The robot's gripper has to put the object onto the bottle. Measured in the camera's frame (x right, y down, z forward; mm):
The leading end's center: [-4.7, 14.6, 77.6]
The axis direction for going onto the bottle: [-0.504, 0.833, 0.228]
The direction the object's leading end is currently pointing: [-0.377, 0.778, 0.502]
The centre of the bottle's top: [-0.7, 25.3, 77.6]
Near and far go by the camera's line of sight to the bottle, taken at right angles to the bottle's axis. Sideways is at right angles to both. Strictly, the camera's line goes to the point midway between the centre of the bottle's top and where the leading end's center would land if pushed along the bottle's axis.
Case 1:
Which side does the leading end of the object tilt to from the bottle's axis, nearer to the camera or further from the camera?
Further
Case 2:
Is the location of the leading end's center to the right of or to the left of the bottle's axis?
Left
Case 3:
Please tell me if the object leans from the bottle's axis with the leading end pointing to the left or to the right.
Right
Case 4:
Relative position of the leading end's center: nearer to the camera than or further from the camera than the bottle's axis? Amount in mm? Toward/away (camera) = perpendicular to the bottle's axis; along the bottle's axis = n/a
Further, 0.6 mm
